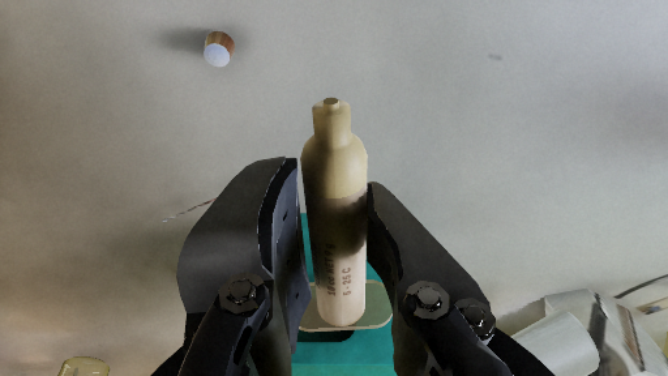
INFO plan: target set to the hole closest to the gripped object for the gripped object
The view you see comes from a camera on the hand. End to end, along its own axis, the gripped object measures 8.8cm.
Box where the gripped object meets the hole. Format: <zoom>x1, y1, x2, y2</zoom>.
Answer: <zoom>180, 0, 530, 350</zoom>
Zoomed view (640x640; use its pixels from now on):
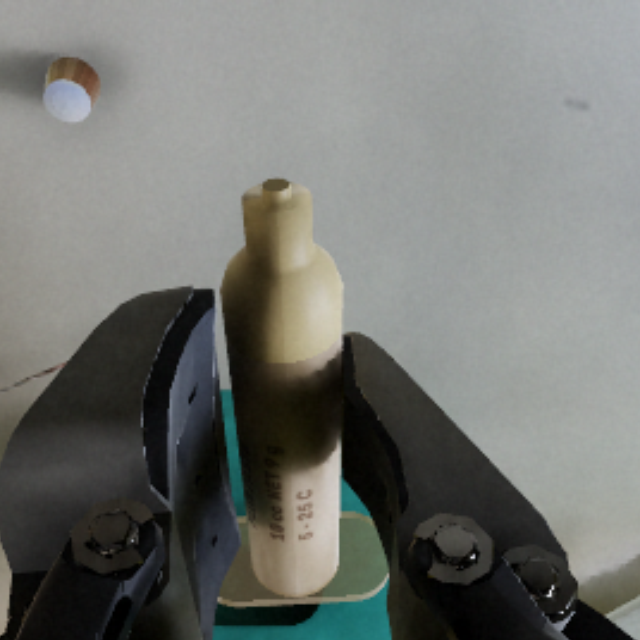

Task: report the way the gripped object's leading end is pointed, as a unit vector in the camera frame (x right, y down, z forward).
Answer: [0.04, 0.76, 0.65]

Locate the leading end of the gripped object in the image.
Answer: [295, 560]

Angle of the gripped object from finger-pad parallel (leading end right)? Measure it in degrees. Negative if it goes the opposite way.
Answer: -0.2

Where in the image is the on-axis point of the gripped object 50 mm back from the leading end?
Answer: [286, 388]

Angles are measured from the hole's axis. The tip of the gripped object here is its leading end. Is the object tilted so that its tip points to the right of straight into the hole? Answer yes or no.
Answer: yes

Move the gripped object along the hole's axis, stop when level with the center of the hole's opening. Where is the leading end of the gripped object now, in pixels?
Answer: [292, 573]

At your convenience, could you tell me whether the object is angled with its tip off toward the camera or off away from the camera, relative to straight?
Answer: Toward

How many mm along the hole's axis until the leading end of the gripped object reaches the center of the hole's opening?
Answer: 6 mm

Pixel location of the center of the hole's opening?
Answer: [225, 573]

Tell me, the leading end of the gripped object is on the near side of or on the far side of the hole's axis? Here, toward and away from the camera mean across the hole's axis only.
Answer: Far side
